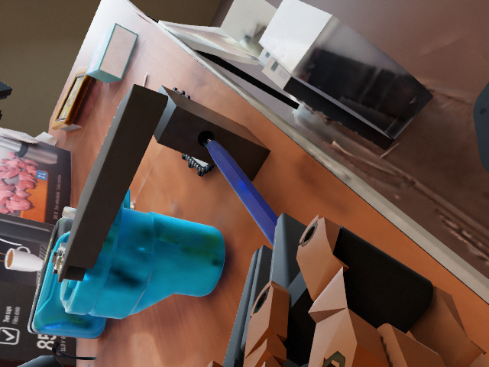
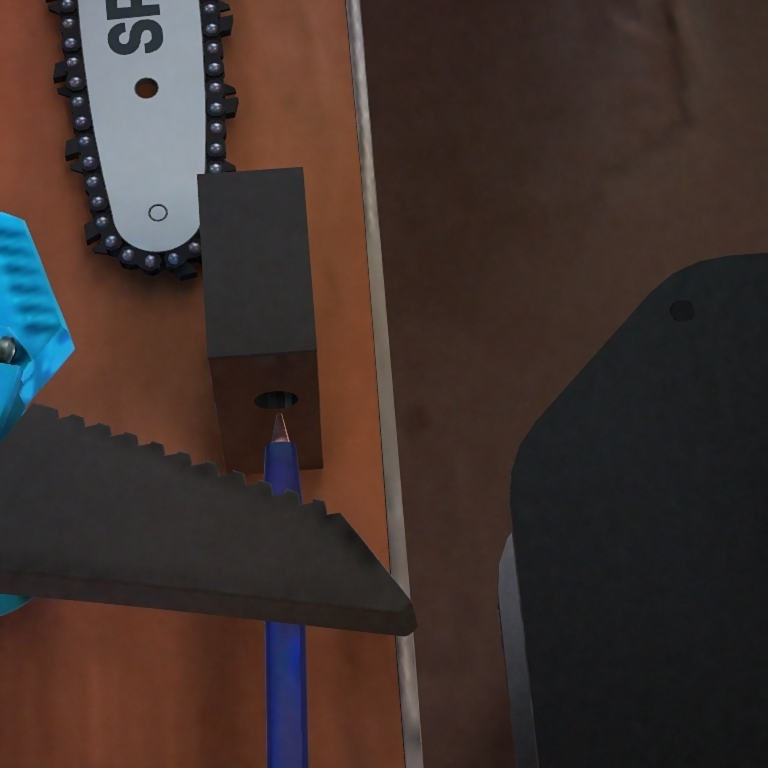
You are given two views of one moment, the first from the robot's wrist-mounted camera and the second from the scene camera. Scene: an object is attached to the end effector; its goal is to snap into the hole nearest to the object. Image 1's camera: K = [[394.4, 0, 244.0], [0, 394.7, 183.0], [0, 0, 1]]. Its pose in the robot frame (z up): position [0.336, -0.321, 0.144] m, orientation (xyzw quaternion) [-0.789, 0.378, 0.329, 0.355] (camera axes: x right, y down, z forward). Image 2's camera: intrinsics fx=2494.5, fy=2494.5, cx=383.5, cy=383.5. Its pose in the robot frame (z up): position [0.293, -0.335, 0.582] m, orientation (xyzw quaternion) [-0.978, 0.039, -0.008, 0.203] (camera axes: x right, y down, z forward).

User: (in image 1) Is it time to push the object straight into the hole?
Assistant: Not yet. Tilt the object's back end 2.7 degrees left and 2.9 degrees up in the image, pivoting on its leading end. Then guide it straight in.
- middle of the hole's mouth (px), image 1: (206, 138)
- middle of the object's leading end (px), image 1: (208, 140)
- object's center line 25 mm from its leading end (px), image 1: (223, 158)
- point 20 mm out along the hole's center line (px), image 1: (215, 151)
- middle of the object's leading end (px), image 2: (279, 413)
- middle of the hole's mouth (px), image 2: (275, 400)
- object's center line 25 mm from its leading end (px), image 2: (284, 515)
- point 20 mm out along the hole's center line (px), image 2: (281, 479)
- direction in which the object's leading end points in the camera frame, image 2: [-0.06, -0.94, 0.34]
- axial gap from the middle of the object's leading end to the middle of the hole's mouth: 3.5 mm
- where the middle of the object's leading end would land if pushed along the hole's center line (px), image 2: (278, 400)
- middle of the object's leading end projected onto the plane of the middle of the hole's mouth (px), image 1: (206, 137)
